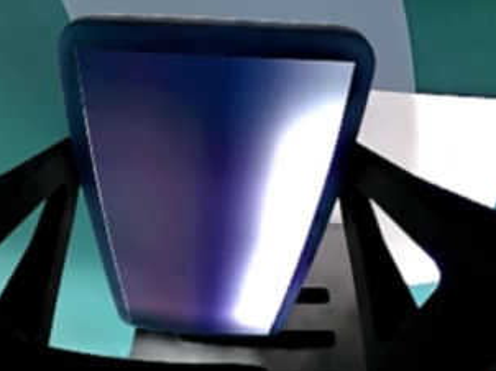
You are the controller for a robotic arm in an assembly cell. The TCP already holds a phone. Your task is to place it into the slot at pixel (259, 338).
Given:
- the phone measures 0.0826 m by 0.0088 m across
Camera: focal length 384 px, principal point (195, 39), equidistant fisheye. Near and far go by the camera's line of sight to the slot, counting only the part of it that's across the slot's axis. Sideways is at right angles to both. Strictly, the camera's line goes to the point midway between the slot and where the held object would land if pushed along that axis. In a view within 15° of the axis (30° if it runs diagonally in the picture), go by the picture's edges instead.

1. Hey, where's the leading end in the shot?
(199, 329)
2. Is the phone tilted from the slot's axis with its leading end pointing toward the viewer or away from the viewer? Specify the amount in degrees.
away, 3 deg
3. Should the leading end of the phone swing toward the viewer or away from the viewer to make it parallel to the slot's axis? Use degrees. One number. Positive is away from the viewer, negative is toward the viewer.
-3
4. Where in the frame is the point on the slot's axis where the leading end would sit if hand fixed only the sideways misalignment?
(261, 335)
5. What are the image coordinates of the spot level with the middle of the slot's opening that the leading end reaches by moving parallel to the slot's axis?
(199, 331)
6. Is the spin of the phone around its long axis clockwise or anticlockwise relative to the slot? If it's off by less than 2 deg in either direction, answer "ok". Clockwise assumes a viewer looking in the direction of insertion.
ok
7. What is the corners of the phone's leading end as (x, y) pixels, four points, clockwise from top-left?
(132, 314), (269, 325), (269, 337), (129, 327)
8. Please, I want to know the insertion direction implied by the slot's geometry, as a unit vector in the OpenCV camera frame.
[-0.10, 0.91, 0.39]
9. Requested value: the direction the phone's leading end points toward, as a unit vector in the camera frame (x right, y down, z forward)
[-0.01, 0.91, 0.40]
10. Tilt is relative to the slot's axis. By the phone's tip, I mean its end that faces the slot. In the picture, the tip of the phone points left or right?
right
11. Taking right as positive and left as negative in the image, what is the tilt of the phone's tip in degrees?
4°
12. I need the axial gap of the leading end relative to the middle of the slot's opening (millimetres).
4 mm
